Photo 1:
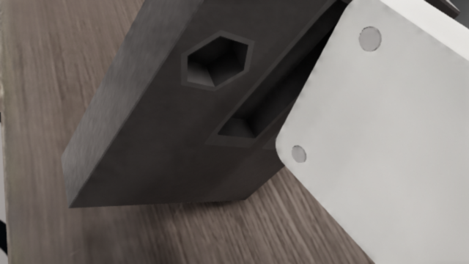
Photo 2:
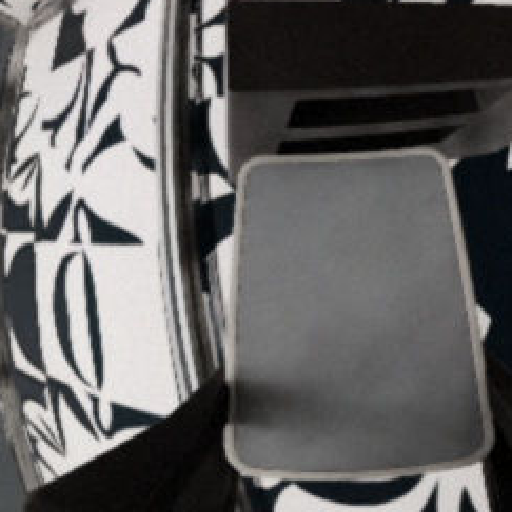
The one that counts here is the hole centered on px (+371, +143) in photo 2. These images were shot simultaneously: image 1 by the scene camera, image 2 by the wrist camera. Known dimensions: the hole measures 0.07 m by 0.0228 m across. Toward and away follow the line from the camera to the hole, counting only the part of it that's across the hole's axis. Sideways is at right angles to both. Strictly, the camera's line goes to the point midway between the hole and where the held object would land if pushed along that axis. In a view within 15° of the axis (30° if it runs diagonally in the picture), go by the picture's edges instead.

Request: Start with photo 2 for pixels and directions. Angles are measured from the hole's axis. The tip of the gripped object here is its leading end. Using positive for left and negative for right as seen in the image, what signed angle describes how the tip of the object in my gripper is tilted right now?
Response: -6°

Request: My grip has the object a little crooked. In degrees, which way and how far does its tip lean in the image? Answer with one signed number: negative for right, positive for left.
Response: -6°

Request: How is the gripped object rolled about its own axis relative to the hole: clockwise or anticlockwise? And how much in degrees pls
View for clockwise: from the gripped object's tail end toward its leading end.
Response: anticlockwise, 15°

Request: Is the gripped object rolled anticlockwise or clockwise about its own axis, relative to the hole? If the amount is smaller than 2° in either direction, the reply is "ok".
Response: anticlockwise

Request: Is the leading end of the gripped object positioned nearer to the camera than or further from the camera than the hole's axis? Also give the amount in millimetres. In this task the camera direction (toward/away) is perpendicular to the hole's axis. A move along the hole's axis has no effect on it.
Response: nearer, 6 mm

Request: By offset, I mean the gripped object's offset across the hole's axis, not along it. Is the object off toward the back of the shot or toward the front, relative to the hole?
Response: Toward the front

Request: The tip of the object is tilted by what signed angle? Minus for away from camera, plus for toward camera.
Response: -15°

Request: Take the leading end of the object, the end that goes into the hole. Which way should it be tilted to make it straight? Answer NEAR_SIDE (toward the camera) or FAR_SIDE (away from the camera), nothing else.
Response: NEAR_SIDE

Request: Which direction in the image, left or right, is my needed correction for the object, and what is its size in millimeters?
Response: Right, 11 mm

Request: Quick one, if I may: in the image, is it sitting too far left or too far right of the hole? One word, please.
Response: left
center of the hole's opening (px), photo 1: (288, 81)
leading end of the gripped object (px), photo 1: (324, 75)
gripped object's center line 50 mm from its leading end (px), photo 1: (442, 178)
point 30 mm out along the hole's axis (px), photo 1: (324, 146)
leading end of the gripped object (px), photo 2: (344, 166)
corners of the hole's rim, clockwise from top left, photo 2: (280, 141), (466, 123), (439, 142), (273, 159)
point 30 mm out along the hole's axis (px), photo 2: (387, 222)
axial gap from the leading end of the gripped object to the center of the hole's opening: 8 mm
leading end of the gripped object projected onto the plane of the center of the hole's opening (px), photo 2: (340, 144)
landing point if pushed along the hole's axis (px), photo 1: (313, 59)
